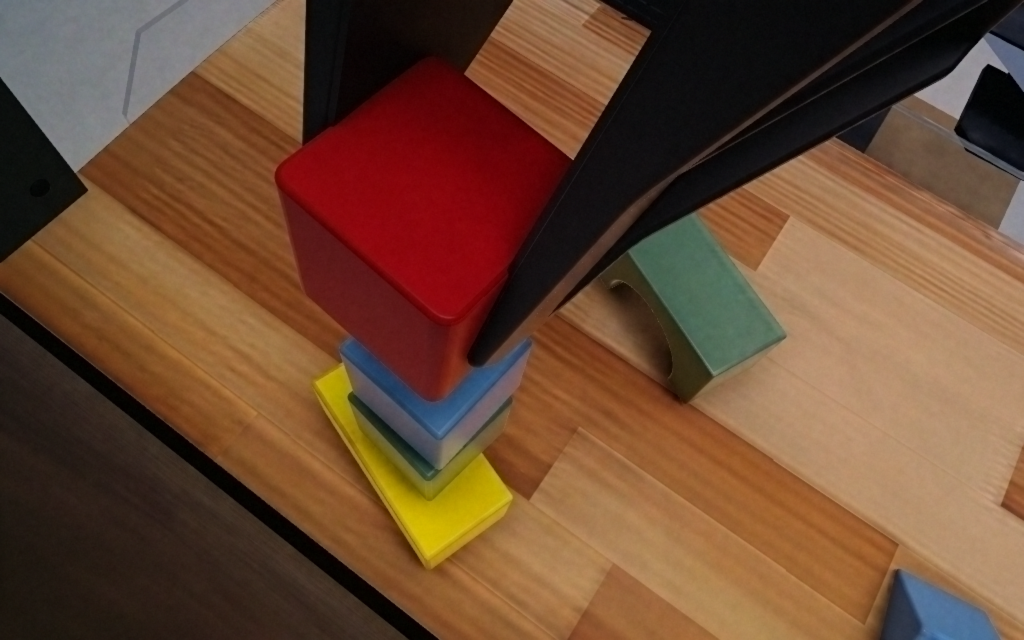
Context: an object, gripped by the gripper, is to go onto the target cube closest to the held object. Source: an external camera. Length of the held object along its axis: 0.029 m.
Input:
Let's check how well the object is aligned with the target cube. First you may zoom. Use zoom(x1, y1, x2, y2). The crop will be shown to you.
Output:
zoom(200, 80, 660, 540)
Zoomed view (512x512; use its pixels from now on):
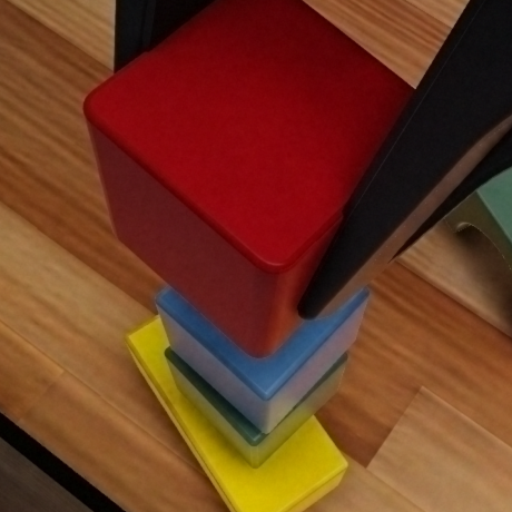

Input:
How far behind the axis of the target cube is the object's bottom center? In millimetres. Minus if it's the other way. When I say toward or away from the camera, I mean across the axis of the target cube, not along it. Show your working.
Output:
Bottom at (254, 228), target cube at (263, 293)
Gap along the axis ≈ 35.6 mm
Pushed straight on, it lands at (257, 316)
Its miss has a component of 22.1 px toward the viewer
Scale that way ≈ 5.05 px/mm
Offset = 22.1 / 5.05 = 4.4 mm
=> -4.4

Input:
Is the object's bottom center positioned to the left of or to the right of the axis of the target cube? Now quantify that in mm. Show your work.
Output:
Bottom at (254, 228), target cube at (263, 293)
Gap along the axis ≈ 35.6 mm
Pushed straight on, it lands at (257, 316)
Its miss has a component of 7.1 px to the left
Scale that way ≈ 5.45 px/mm
Offset = 7.1 / 5.45 = 1.3 mm
=> 1.3 mm left

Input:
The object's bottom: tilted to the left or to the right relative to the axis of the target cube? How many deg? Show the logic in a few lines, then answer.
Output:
Bottom at (254, 228)
20 mm back along its center line: (262, 153)
If it were straight, that would be at (251, 153)
The difference has a component of 10.9 px to the right
At about 8.39 px/mm, that's 10.9 / 8.39 = 1.3 mm
Its back end leans asin(1.3 / 20) = 4° that way, so its bottom points to the left
=> 4° left

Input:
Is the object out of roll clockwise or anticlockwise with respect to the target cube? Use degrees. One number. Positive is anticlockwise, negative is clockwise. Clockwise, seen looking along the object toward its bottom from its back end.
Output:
0

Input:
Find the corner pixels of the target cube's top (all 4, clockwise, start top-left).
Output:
(151, 297), (260, 197), (372, 289), (267, 402)

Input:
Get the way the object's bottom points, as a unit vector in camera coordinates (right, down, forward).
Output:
[-0.16, 0.41, 0.90]

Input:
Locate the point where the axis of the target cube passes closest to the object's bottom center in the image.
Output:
(262, 201)

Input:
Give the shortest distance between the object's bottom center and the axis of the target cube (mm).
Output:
4.6
